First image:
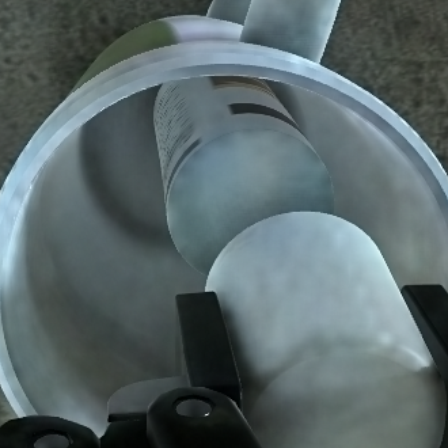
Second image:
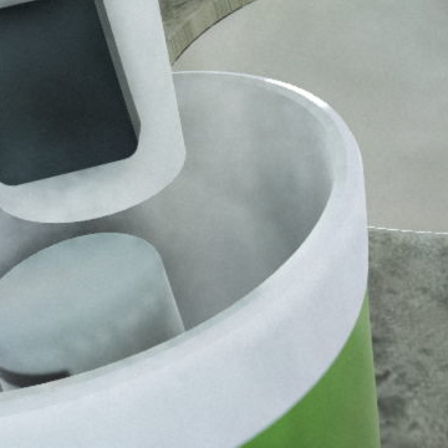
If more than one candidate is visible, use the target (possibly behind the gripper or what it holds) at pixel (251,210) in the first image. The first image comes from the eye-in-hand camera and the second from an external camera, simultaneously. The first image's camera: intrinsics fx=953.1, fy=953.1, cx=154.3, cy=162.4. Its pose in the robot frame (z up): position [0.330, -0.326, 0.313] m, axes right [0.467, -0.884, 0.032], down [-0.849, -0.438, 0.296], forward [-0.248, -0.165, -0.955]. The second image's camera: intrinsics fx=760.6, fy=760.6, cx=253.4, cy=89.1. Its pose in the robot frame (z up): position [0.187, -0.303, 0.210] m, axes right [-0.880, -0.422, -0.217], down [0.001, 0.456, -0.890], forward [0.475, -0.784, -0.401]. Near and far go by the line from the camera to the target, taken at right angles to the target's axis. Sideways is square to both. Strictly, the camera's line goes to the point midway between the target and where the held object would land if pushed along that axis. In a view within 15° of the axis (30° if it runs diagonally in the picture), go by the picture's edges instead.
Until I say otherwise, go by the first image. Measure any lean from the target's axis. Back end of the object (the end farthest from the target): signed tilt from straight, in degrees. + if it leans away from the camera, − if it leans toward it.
6°

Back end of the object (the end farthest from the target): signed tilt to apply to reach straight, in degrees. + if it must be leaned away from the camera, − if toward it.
-6°

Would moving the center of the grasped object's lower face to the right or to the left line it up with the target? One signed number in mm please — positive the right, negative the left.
-2.3

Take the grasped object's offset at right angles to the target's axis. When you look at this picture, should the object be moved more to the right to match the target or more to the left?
left

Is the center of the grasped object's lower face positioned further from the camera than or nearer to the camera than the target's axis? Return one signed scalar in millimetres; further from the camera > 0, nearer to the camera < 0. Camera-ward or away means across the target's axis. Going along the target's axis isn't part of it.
11.0

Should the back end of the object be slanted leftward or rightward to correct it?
It should be slanted rightward.

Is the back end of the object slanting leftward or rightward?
It slants leftward.
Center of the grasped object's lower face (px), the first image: (295, 292)
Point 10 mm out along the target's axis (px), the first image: (257, 228)
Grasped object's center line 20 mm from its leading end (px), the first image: (315, 354)
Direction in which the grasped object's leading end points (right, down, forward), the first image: [-0.03, -0.39, 0.92]
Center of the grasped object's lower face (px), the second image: (90, 168)
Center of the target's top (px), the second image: (67, 286)
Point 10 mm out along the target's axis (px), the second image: (49, 242)
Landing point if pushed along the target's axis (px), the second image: (121, 255)
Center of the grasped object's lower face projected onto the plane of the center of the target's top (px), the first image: (279, 252)

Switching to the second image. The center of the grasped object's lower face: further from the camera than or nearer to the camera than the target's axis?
Further

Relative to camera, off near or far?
Far
